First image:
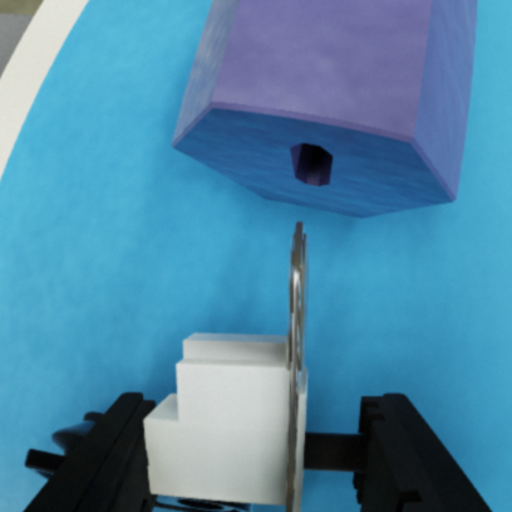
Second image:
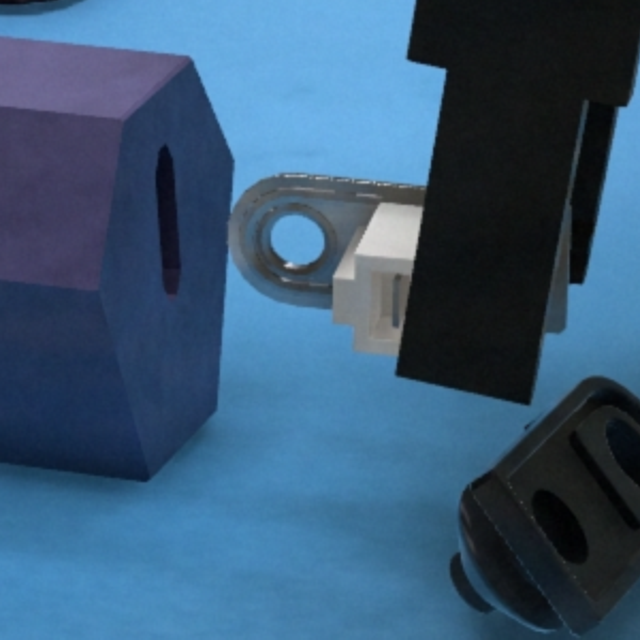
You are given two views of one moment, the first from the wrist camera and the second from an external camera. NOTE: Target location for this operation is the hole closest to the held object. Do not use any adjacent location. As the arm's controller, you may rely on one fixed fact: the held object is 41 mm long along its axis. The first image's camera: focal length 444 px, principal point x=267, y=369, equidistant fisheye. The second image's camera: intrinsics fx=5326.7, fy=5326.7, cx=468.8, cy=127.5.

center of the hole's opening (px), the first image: x=311, y=167
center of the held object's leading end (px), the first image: x=300, y=222
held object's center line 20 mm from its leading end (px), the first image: x=296, y=368
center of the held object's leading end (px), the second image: x=228, y=232
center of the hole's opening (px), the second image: x=168, y=223
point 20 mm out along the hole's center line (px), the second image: x=323, y=241
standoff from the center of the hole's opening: 7.8 mm
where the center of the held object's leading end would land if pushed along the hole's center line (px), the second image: x=168, y=225
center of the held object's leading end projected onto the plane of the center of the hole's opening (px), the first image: x=311, y=168
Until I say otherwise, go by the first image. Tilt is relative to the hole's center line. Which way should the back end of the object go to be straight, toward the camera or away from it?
Toward the camera, by 4°.
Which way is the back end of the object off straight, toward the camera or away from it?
Away from the camera, by 4°.
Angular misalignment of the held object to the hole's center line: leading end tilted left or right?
left
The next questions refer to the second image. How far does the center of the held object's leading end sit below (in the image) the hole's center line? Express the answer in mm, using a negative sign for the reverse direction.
0.3
